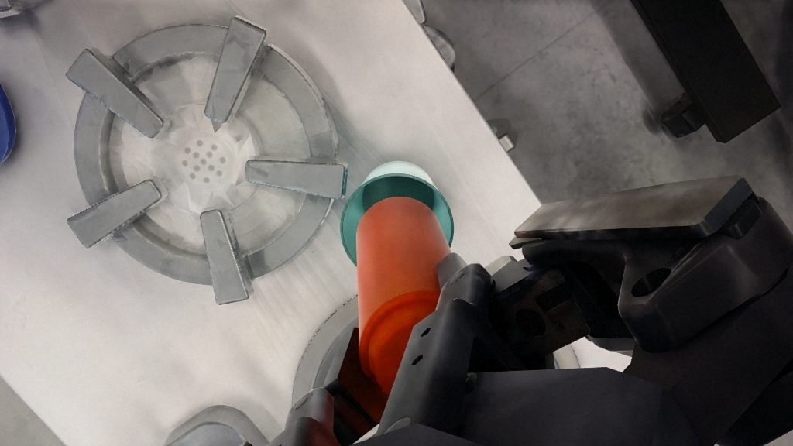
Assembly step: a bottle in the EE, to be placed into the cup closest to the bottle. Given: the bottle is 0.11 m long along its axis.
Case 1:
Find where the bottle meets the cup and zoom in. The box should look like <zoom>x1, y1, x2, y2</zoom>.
<zoom>270, 110, 490, 330</zoom>
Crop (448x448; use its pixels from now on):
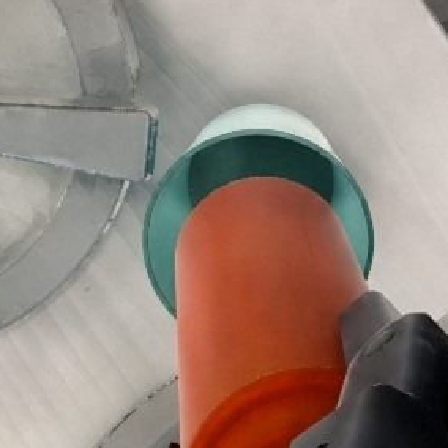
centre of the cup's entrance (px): [258, 244]
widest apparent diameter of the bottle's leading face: 173 px
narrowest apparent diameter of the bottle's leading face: 159 px
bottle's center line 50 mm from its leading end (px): [286, 373]
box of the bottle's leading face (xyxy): [175, 174, 347, 335]
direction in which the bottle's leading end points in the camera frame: [-0.08, -0.35, 0.93]
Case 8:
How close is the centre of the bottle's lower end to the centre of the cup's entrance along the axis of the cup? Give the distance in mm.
Unclear from nearly end-on: probably 0 to 17 mm. A side view would help.
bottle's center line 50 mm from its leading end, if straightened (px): [258, 337]
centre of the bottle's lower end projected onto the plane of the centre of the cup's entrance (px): [262, 242]
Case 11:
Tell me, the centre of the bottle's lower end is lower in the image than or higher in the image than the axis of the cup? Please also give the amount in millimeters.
0 mm
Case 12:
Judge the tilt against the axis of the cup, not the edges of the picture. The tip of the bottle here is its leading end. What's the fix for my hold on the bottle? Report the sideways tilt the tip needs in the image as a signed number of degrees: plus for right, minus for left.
5.1°
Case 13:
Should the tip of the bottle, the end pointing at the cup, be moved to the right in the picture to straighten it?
Yes
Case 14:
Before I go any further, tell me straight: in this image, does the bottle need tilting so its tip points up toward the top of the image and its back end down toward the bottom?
No
